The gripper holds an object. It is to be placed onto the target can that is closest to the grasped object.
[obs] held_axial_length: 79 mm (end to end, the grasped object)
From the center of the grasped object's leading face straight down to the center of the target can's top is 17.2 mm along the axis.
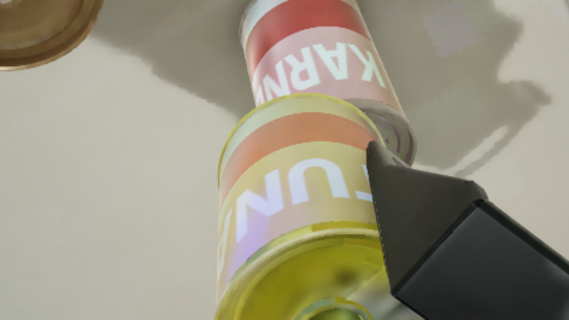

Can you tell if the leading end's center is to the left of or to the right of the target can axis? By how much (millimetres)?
left, 13.7 mm
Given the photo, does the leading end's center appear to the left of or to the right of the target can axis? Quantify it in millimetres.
left, 13.7 mm
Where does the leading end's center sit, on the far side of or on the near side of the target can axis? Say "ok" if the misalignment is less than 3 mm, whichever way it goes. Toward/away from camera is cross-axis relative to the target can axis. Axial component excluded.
near side
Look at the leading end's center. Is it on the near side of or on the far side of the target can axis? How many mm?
near side, 20.8 mm
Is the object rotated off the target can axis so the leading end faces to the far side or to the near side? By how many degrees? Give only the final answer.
far side, 21.3°
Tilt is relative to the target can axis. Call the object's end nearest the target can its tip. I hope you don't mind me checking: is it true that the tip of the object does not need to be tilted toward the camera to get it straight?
No
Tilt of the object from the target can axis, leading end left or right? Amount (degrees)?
right, 0.8°
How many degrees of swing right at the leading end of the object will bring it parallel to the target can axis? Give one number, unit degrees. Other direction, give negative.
-0.8
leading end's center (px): (303, 172)
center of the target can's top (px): (344, 162)
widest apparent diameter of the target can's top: 153 px
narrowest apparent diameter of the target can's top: 101 px
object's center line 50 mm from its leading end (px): (321, 263)
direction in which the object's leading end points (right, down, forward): [-0.10, -0.37, 0.92]
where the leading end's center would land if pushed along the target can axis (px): (293, 134)
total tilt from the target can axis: 21.3°
